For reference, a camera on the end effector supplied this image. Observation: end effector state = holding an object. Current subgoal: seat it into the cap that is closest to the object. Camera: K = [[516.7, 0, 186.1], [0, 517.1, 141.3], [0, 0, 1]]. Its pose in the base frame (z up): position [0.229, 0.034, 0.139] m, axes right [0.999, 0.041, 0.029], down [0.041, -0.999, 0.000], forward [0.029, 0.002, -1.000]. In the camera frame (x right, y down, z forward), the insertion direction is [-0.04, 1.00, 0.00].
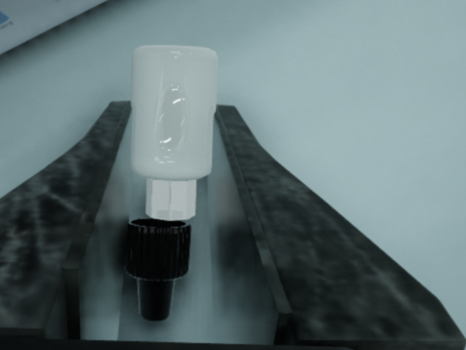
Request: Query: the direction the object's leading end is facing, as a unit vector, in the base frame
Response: [0.01, -0.99, -0.11]
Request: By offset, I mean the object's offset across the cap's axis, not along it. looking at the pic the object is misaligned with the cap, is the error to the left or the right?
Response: to the right
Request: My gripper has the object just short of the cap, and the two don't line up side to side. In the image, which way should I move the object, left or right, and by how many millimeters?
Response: Left, 3 mm
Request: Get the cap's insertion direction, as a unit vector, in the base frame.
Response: [0.00, -1.00, 0.00]
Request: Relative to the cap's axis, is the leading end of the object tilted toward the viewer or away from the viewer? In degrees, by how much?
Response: 6.3 degrees away
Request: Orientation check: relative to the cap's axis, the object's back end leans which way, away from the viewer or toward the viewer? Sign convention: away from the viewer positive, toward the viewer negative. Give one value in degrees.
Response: -6.3
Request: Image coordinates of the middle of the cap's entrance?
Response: [158, 222]
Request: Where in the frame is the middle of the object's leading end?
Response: [170, 214]
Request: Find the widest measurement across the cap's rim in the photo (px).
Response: 55
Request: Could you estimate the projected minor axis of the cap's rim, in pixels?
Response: 9
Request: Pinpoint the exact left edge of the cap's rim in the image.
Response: [130, 221]
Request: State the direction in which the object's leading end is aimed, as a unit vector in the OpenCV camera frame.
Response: [-0.03, 0.99, 0.11]
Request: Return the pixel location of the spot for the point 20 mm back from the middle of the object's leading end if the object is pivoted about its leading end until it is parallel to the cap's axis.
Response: [173, 133]
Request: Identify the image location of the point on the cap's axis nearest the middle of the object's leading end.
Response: [158, 213]
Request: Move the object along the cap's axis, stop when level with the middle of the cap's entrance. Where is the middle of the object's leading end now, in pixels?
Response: [170, 223]
